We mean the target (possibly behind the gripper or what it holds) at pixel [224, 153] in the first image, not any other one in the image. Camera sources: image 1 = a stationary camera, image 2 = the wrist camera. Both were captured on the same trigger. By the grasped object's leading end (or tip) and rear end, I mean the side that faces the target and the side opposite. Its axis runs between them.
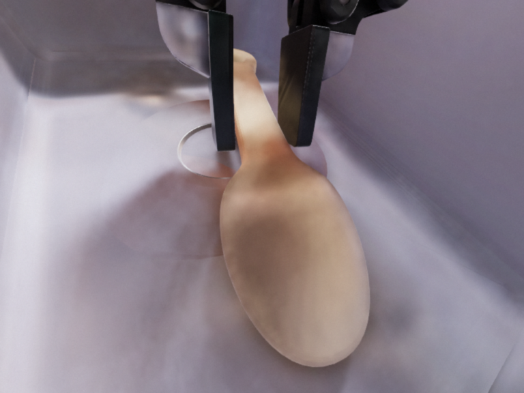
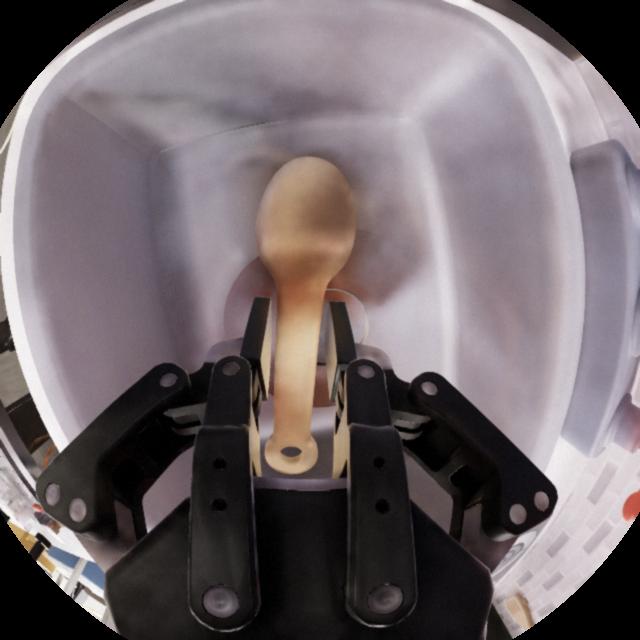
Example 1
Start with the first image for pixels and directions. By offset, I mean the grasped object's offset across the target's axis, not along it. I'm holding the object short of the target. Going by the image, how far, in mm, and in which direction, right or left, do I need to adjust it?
15 mm, left

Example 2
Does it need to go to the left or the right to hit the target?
left

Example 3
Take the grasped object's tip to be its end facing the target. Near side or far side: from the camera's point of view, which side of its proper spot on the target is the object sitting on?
Far side
